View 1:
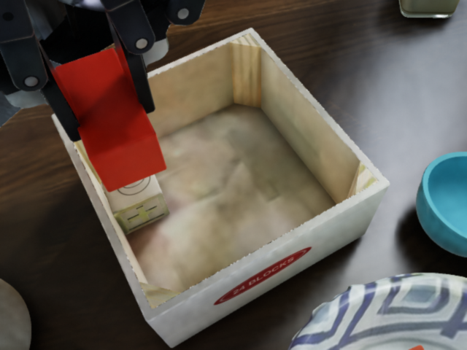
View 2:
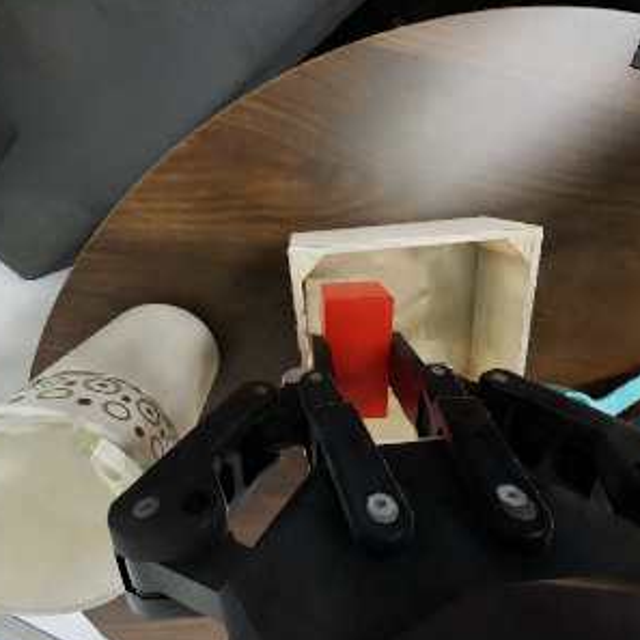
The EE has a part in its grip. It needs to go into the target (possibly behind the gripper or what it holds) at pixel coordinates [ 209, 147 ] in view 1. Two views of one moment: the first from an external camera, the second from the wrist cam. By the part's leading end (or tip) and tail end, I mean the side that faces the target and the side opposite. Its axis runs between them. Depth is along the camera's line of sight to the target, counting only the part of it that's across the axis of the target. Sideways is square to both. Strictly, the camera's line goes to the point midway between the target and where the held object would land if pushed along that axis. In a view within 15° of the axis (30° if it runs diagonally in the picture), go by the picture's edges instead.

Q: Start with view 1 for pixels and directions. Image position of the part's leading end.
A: (118, 136)

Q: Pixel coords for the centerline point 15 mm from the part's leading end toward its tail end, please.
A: (110, 117)

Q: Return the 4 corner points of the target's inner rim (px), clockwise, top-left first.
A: (60, 116), (249, 33), (378, 182), (151, 309)

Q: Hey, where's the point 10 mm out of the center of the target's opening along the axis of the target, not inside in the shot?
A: (207, 135)

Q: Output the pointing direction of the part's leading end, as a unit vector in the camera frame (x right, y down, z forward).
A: [0.04, 0.53, 0.85]

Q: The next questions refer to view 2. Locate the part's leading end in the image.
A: (348, 338)

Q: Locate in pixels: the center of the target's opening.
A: (414, 354)

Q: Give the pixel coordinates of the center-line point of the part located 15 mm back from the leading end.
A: (353, 350)

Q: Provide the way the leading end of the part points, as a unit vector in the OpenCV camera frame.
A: [-0.07, -0.34, 0.94]

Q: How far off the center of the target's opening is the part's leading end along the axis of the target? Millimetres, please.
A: 14.2 mm

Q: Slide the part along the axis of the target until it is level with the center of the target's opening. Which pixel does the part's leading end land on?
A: (345, 328)

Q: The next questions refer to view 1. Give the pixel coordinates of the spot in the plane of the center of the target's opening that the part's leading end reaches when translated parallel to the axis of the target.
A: (125, 152)

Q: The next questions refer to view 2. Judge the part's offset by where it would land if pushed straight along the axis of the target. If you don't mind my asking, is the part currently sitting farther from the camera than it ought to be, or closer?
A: closer

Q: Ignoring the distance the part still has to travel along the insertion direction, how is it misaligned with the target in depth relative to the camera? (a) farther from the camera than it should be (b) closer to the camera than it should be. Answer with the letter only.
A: b
